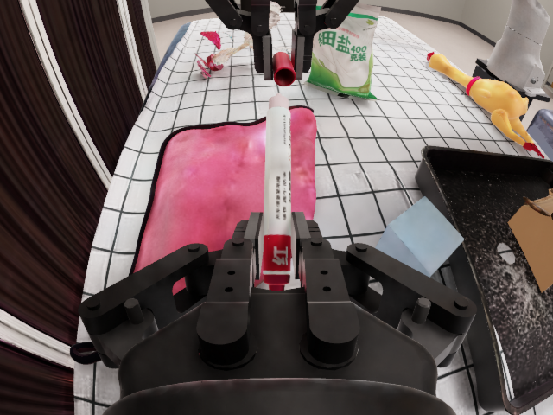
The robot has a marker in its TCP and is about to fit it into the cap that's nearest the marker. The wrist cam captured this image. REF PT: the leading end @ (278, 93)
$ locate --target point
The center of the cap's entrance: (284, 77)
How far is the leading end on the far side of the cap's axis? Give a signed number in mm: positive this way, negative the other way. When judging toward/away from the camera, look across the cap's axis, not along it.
-1.3
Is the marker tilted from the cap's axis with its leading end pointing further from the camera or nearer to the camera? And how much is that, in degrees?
nearer, 24 deg
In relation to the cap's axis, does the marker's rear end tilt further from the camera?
yes
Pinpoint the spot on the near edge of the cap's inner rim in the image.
(283, 68)
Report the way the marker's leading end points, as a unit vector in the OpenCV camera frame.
[0.01, -0.98, 0.22]
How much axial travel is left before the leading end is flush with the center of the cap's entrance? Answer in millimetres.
25.1 mm
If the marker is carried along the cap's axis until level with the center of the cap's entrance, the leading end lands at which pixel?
(276, 77)
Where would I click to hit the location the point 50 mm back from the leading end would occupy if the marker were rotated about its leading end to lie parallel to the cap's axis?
(285, 140)
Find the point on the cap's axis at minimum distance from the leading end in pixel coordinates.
(287, 93)
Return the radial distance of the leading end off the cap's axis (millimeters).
6.1 mm
